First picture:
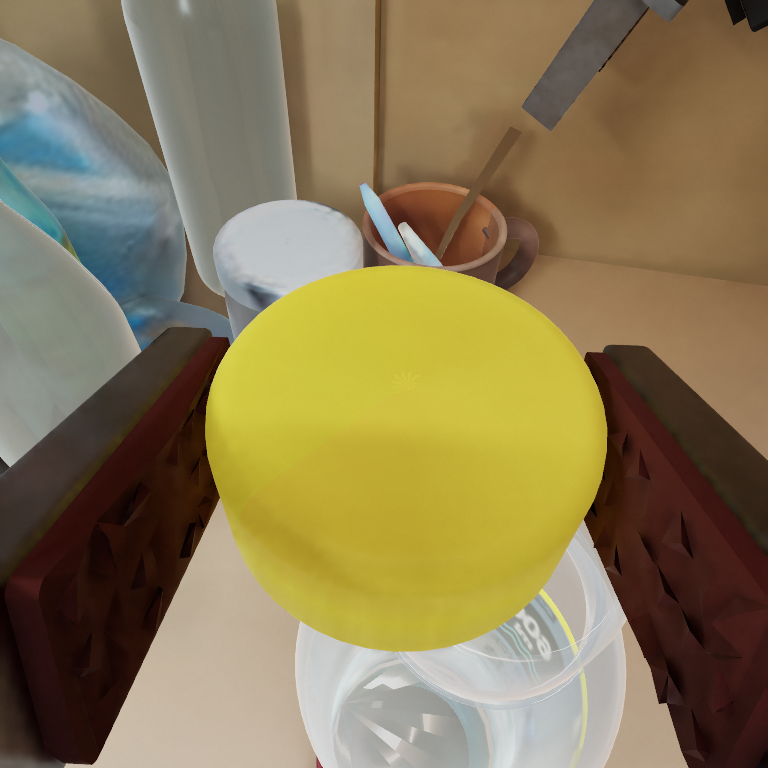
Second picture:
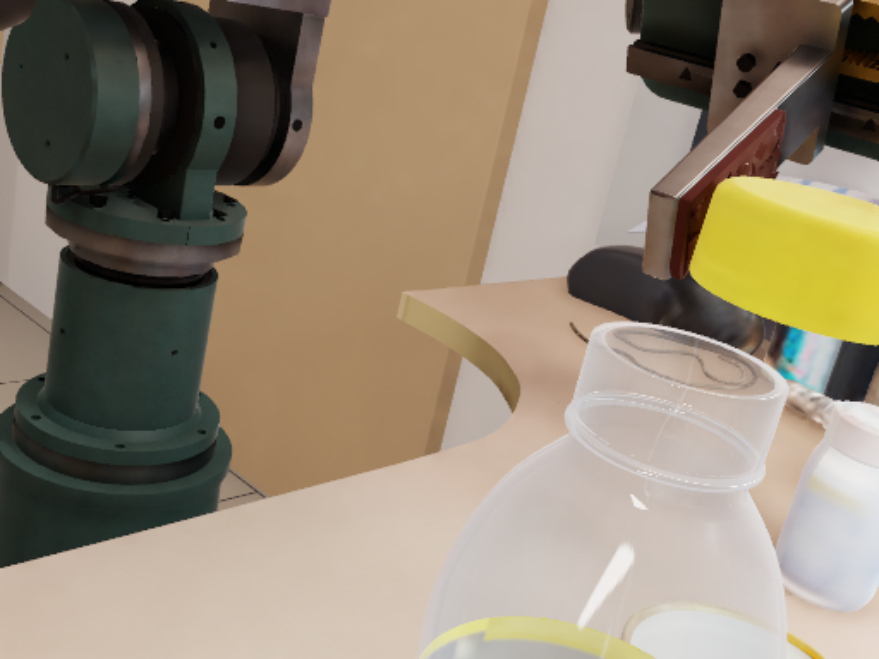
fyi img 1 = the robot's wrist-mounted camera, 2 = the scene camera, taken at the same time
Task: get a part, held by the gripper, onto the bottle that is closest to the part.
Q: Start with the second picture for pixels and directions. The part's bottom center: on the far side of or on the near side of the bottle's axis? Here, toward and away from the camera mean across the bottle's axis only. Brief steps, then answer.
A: The second picture: bottom at (803, 301), bottle at (689, 359)
The first picture: bottom at (399, 475), bottle at (506, 536)
Let g be the gap along the axis, d the offset away from the second picture's camera, and s the offset to the right in the second picture
s ≈ 15.7 mm
In the second picture it looks 15.2 mm out along the axis: 0.96 g + 0.28 d - 0.01 s = 15.2
In the first picture it looks 0.9 mm out along the axis: 0.46 g - 0.66 d - 0.6 s = 0.9
Solving: g = 17.1 mm, d = -3.7 mm
Final answer: near side
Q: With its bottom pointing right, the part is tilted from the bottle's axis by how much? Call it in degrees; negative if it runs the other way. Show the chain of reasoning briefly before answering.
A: Bottom at (803, 301)
10 mm back along its center line: (821, 246)
If it were straight, that would be at (822, 246)
The difference has a component of 0.1 px left
At about 6.16 px/mm, that's 0.1 / 6.16 = 0.0 mm
Its tail end leans asin(0.0 / 10) = 0° that way
Final answer: 0
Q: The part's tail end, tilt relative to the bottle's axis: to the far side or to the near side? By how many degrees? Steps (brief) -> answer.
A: If it were straight, the part would be seen about 78° from end-on
It's seen about 77° from end-on
Its tail end leans 78 - 77 = 1° to the near side, so its bottom points to the far side
Final answer: 1 deg to the near side
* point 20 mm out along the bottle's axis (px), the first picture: (538, 464)
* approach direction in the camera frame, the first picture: [-0.03, 0.62, 0.78]
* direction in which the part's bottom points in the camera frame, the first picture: [-0.02, 0.63, 0.78]
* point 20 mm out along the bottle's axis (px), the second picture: (721, 256)
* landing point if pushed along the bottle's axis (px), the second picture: (772, 391)
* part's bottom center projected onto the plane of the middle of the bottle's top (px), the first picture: (394, 535)
